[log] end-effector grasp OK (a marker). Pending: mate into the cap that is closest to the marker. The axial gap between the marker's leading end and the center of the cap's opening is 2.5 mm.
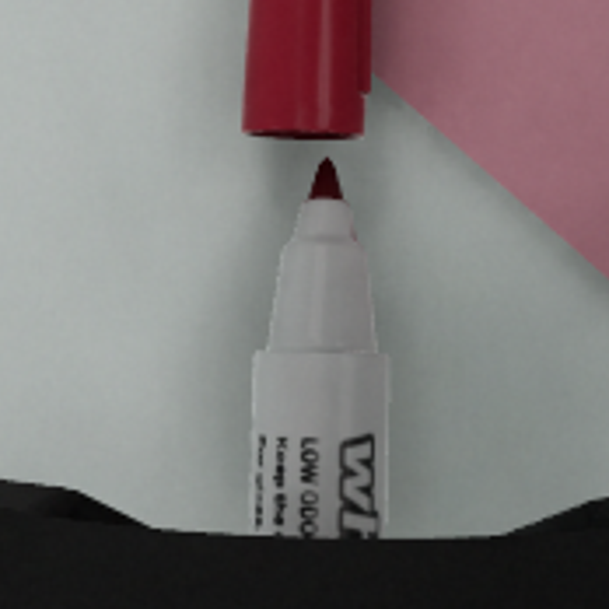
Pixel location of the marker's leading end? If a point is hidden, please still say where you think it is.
(326,156)
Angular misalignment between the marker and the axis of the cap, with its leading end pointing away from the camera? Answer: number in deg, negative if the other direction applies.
13
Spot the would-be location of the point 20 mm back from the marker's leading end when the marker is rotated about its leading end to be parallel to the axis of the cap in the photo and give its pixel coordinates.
(322,312)
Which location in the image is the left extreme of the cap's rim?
(247,133)
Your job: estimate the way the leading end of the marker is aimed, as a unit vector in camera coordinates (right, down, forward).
[0.02, -0.93, 0.36]
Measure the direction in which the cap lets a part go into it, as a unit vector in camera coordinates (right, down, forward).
[0.03, -0.99, 0.13]
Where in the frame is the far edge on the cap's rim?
(303,139)
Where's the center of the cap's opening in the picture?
(302,135)
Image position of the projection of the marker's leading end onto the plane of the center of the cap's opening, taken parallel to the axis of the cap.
(327,137)
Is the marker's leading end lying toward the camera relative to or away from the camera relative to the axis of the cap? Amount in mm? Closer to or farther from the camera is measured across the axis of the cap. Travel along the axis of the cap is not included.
Can't tell exactly from this view: probably between 19.0 mm toward and 5.0 mm away. A closer look or another angle would help.
